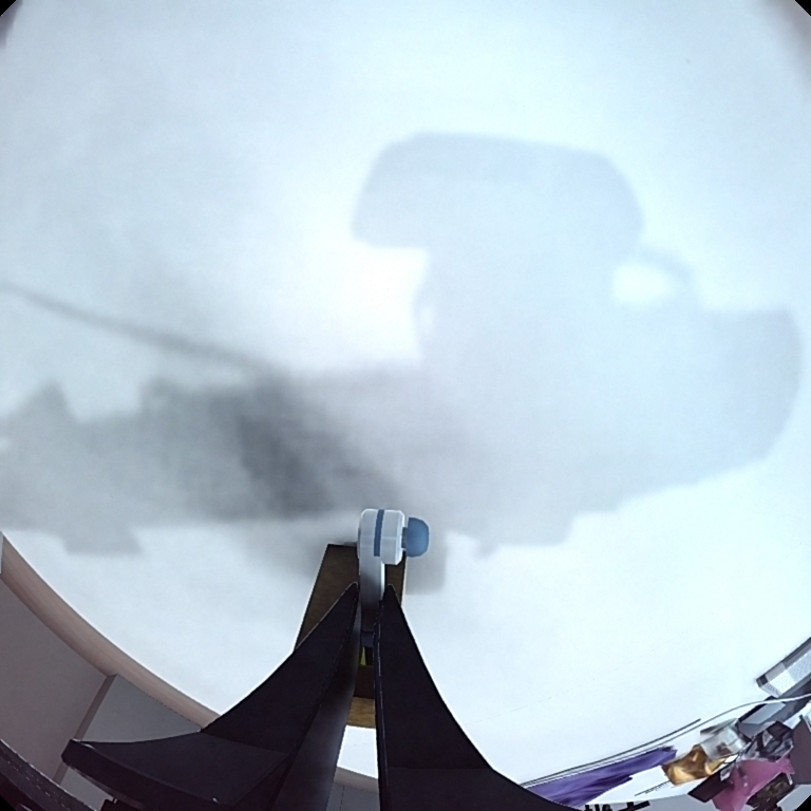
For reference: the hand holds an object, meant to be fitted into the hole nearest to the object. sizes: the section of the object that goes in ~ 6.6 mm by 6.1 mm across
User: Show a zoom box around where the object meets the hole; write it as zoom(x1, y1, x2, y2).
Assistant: zoom(320, 550, 460, 690)
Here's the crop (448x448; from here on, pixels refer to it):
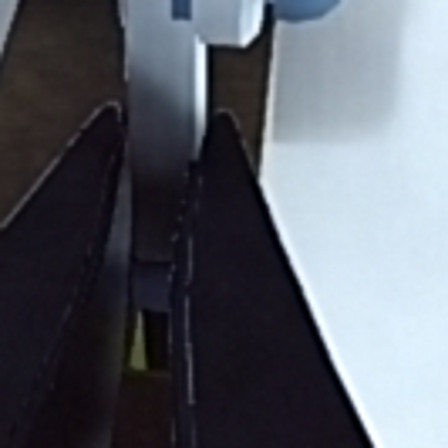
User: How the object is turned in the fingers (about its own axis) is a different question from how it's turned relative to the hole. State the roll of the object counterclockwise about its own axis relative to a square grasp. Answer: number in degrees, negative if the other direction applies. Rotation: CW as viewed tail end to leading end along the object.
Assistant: -2
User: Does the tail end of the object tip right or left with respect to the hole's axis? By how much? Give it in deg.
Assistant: Right, 2 degrees
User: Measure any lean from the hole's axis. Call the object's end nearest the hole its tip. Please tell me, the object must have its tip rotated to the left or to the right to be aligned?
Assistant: To the right.
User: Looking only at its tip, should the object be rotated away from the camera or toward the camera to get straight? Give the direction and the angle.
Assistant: Away from the camera, 14°
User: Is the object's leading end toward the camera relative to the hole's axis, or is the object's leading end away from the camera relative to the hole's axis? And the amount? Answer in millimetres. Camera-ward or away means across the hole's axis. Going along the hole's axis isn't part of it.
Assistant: Away, 1.0 mm
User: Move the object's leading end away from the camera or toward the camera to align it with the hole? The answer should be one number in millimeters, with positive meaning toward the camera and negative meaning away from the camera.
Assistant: 1.0
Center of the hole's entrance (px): (170, 339)
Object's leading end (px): (171, 290)
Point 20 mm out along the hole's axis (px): (164, 225)
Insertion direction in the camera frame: [-0.03, 0.92, 0.40]
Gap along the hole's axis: 7.7 mm
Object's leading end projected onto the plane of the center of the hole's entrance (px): (173, 331)
